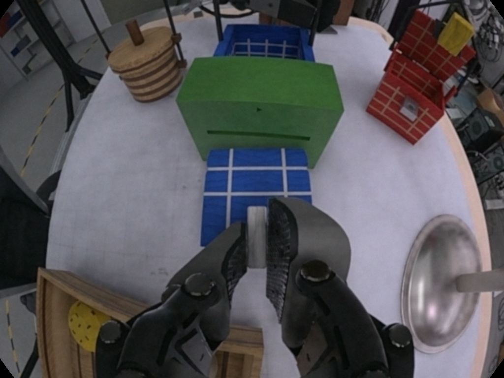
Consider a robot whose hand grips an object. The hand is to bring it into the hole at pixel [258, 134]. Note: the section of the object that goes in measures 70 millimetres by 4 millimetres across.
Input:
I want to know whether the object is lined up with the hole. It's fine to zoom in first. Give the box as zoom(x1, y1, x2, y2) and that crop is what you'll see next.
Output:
zoom(140, 70, 380, 310)
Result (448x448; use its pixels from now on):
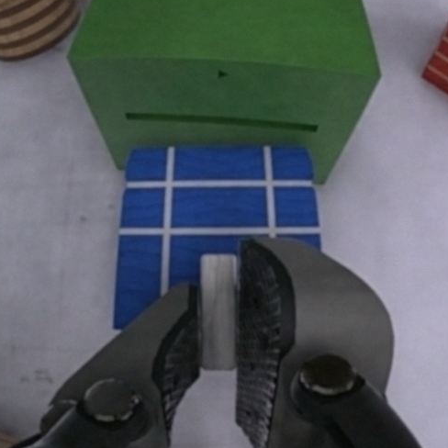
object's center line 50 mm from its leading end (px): [219, 279]
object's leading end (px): [219, 148]
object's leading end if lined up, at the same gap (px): [219, 131]
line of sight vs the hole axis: 54 degrees
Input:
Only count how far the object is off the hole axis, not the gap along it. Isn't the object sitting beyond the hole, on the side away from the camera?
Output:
Yes
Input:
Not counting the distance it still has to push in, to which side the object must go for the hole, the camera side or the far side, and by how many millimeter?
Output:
To the camera side, 11.5 mm.
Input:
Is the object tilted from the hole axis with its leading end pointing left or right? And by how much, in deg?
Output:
left, 5 degrees
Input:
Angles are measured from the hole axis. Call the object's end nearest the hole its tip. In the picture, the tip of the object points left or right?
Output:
left
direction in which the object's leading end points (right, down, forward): [0.01, -0.93, 0.36]
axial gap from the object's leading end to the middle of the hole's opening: 0.0050 m
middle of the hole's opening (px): [220, 120]
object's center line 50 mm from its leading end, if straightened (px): [207, 278]
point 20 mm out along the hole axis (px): [216, 168]
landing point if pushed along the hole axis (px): [220, 137]
